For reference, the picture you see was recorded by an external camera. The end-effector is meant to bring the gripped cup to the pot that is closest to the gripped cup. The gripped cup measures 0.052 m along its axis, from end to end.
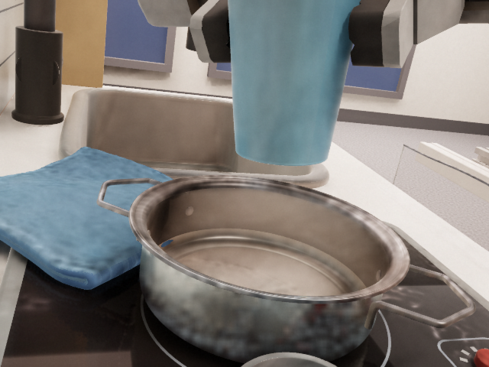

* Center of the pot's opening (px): (266, 222)
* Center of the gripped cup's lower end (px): (281, 153)
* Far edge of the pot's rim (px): (274, 181)
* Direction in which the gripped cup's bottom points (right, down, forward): [-0.06, 0.95, 0.30]
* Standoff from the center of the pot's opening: 0.027 m
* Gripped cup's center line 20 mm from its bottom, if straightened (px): (292, 96)
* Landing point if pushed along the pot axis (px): (268, 223)
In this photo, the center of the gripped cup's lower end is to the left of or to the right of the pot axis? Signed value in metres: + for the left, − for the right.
-0.001
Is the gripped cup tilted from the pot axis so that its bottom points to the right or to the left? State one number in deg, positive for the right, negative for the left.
6
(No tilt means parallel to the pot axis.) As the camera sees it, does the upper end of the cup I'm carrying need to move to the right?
Yes
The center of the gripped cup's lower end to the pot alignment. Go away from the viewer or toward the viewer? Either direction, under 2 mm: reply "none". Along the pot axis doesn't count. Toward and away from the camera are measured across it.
none
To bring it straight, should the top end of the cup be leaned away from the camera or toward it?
Lean it 2 degrees toward the camera.
